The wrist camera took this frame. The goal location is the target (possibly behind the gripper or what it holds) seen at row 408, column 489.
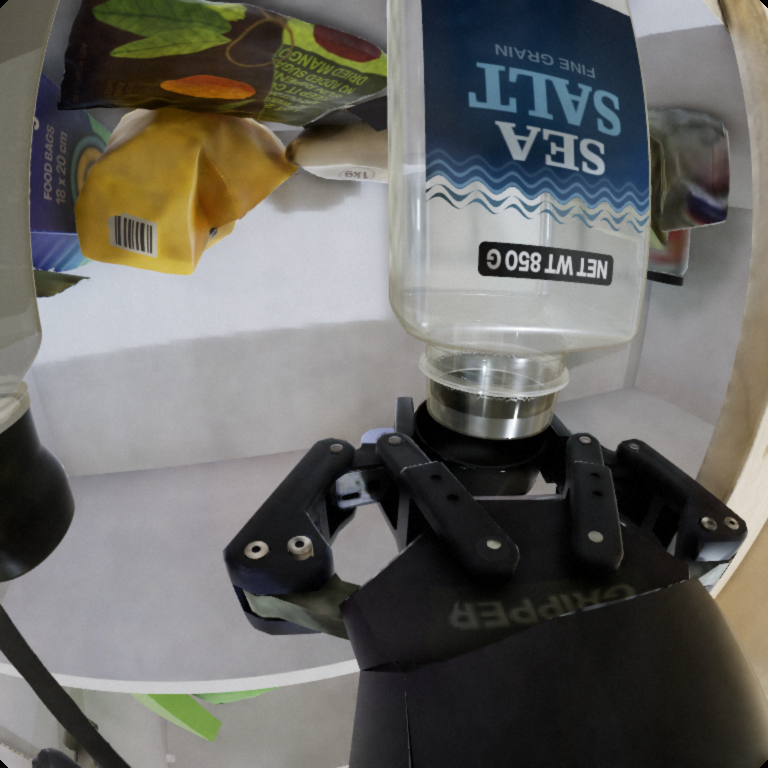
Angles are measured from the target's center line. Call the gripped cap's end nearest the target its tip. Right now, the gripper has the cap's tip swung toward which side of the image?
Right
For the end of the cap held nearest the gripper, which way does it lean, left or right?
left
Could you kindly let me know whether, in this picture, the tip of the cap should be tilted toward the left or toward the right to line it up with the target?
The tip should be tilted toward the left.
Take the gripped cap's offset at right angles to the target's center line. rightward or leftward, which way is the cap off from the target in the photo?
leftward
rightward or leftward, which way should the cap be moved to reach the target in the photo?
rightward
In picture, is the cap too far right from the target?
No
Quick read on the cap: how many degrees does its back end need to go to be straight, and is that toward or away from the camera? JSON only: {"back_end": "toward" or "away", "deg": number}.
{"back_end": "toward", "deg": 7}
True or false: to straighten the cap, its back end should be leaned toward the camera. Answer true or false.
true
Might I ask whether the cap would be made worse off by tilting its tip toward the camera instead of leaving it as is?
Yes
